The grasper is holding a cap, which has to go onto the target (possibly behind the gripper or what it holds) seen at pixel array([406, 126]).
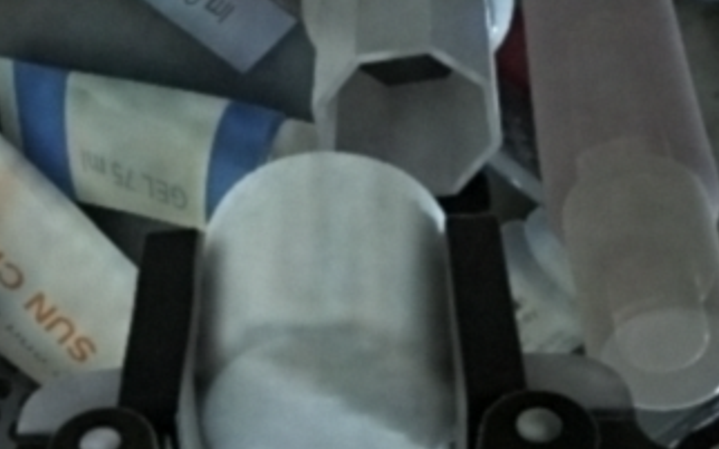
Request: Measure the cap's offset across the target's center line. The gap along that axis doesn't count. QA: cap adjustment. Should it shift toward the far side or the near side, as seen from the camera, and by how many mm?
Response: Near side, 3.1 mm
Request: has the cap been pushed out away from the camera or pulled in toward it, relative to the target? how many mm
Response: pushed out away from the camera, 3.1 mm
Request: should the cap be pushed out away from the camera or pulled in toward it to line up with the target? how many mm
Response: pulled in toward the camera, 3.1 mm
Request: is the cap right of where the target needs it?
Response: no
